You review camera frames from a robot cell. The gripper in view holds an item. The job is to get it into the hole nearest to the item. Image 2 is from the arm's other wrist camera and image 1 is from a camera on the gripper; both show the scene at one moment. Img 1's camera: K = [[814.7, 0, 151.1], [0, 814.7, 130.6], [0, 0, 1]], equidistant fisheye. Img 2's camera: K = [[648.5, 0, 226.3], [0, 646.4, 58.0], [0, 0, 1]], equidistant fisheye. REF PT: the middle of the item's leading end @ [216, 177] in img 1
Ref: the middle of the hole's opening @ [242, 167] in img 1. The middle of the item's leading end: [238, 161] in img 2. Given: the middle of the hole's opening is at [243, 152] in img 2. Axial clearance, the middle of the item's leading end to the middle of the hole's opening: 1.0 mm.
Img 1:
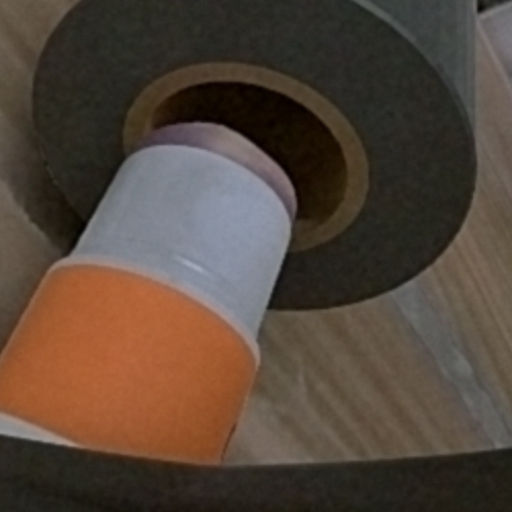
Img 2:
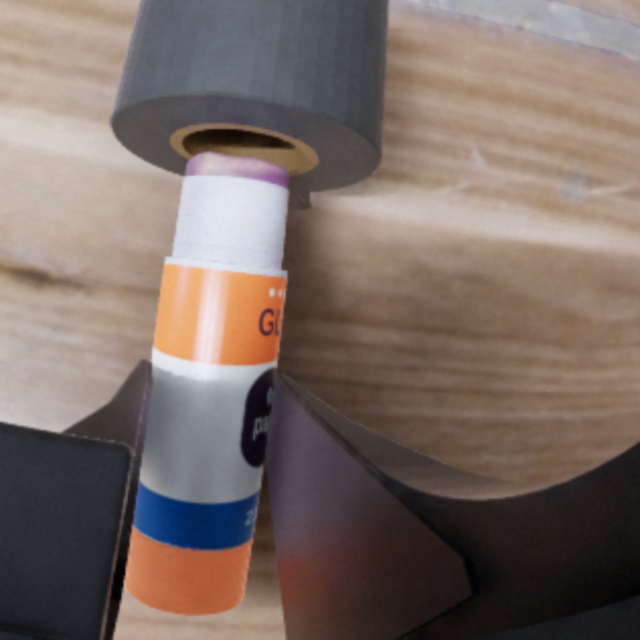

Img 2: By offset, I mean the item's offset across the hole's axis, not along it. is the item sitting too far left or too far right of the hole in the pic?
too far left
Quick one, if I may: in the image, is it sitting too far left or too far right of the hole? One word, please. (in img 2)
left
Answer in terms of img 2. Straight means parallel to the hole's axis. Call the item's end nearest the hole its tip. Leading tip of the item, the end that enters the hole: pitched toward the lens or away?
Toward the lens
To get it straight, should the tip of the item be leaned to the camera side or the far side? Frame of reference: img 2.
Lean it 8° to the far side.
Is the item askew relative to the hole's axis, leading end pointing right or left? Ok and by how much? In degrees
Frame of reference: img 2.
Left, 2°
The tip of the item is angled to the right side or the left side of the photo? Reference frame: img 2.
It is angled to the left side.
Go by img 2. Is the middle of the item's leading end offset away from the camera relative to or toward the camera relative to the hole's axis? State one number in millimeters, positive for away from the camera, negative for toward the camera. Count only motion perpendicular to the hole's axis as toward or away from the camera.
+3.7
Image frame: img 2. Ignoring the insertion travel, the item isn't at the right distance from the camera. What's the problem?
It's too far from the camera.
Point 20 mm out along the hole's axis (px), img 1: [203, 280]
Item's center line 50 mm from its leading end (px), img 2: [211, 377]
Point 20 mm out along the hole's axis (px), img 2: [230, 238]
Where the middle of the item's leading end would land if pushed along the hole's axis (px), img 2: [239, 157]
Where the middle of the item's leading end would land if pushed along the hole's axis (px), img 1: [218, 172]
